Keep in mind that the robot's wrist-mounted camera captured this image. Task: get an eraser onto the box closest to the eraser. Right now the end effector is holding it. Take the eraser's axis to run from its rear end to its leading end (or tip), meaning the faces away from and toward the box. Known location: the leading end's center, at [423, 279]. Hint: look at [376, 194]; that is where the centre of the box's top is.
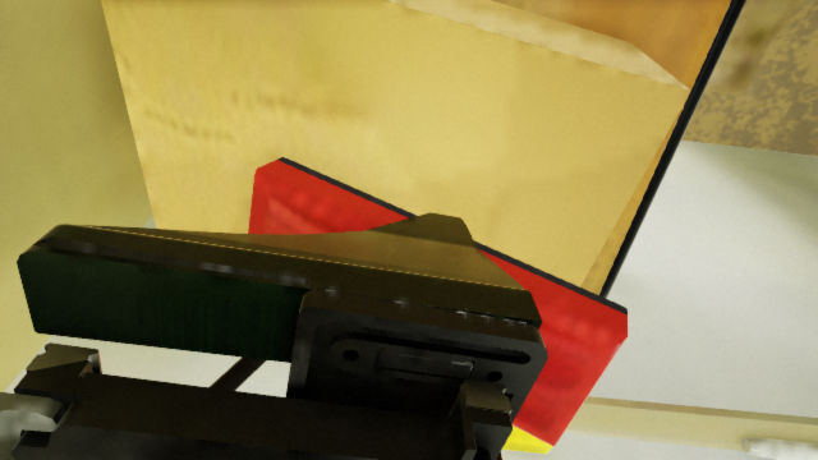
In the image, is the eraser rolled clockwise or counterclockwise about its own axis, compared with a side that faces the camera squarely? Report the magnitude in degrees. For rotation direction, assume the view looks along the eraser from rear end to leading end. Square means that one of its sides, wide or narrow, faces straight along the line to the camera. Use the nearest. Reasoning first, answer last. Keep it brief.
Across its leading end, its midline runs from [281, 211] to [590, 358]
Square to the camera, that would run from [289, 180] to [566, 384]
So it's rolled about 13° counterclockwise
So: counterclockwise, 13°
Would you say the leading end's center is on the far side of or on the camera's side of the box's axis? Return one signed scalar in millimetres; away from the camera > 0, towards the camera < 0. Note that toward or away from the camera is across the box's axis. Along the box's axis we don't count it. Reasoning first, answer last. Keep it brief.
Leading end at [423, 279], box at [376, 194]
Gap along the axis ≈ 41.9 mm
Pushed straight on, it lands at [425, 220]
Its miss has a component of 21.5 px away from the camera
Scale that way ≈ 1.74 px/mm
Offset = 21.5 / 1.74 = 12.4 mm
So: 12.4
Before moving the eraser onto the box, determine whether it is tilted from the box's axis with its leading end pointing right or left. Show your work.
Leading end at [423, 279]
10 mm back along its center line: [414, 291]
If it were straight, that would be at [423, 296]
The difference has a component of 9.0 px left
At about 2.53 px/mm, that's 9.0 / 2.53 = 3.6 mm
Its rear end leans asin(3.6 / 10) = 21° that way, so its leading end points right
So: right
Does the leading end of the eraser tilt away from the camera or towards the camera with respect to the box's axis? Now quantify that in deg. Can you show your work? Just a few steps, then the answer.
Leading end at [423, 279]
10 mm back along its center line: [414, 291]
If it were straight, that would be at [423, 296]
The difference has a component of 2.6 px towards the camera
At about 1.83 px/mm, that's 2.6 / 1.83 = 1.4 mm
Its rear end leans asin(1.4 / 10) = 8° that way, so its leading end points away from the camera
So: away, 8°
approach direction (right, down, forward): [0.04, -0.59, 0.80]
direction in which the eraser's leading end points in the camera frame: [0.38, -0.40, 0.83]
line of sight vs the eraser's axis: 37°
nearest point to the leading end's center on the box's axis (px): [366, 250]
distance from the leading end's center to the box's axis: 27.0 mm
